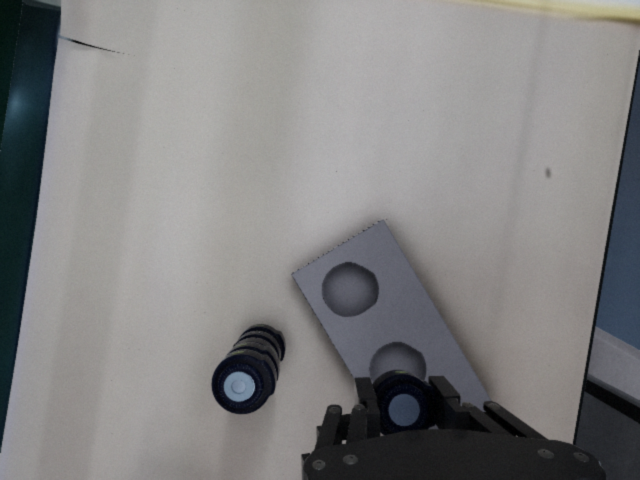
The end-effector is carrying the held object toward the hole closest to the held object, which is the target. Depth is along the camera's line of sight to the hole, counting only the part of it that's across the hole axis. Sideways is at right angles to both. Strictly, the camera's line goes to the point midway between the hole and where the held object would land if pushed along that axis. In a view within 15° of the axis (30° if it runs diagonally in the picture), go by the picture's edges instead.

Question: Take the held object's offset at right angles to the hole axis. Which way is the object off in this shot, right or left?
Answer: It's off to the left.
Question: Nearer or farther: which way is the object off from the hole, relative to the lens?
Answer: Nearer
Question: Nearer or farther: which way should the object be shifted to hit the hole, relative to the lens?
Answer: Farther
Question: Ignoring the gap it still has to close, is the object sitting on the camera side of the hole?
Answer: Yes
